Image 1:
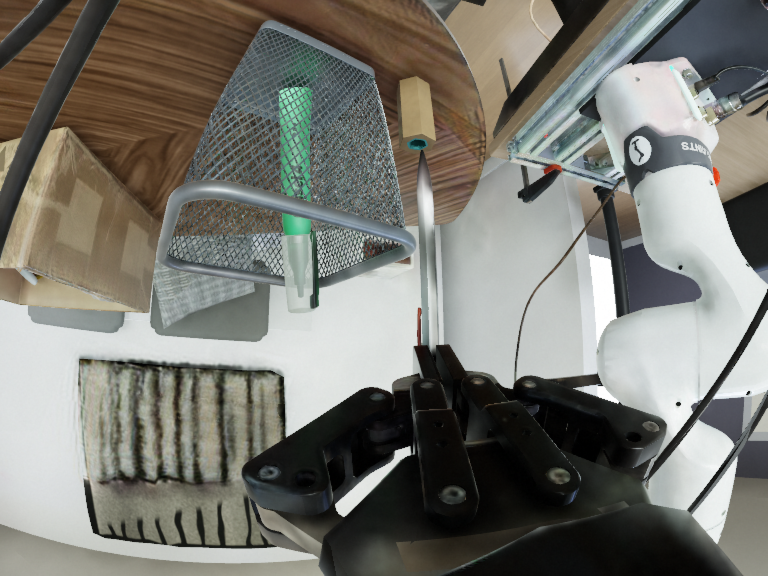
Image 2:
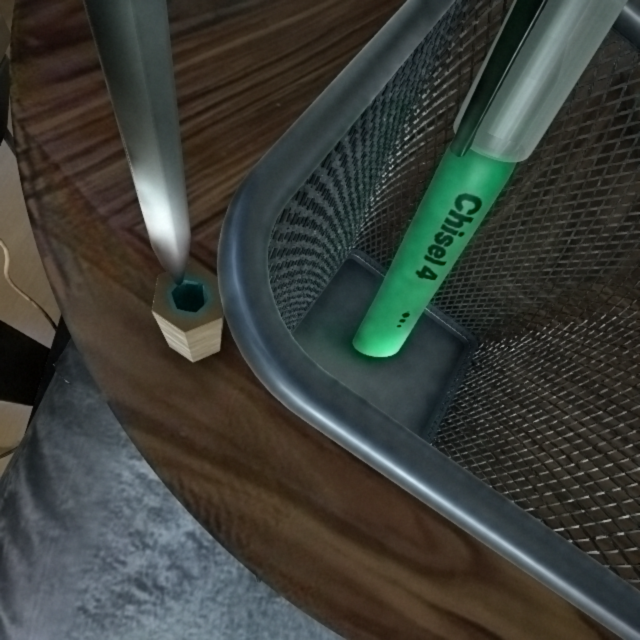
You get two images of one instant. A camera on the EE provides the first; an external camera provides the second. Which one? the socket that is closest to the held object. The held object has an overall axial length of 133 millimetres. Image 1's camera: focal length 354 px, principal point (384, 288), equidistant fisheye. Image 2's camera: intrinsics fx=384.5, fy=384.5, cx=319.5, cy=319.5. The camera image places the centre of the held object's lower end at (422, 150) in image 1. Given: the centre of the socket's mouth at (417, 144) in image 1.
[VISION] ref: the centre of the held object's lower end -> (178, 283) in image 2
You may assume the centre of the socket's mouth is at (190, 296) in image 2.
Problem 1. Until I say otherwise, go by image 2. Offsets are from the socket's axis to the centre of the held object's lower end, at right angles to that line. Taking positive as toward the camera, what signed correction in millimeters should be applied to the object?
+3.1 mm

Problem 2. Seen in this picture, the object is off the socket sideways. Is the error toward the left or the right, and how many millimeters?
Toward the left, 2.1 mm

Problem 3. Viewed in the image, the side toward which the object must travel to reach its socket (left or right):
Right

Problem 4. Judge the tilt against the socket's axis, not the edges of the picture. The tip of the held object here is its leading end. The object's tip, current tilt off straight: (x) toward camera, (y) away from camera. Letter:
x

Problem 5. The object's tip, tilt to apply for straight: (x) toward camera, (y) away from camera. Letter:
y
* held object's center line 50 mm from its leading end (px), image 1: (427, 239)
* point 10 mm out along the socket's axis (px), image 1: (418, 159)
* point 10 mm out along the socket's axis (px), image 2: (187, 282)
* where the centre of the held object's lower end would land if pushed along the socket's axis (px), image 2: (179, 286)
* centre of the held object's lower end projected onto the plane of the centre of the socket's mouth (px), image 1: (421, 147)
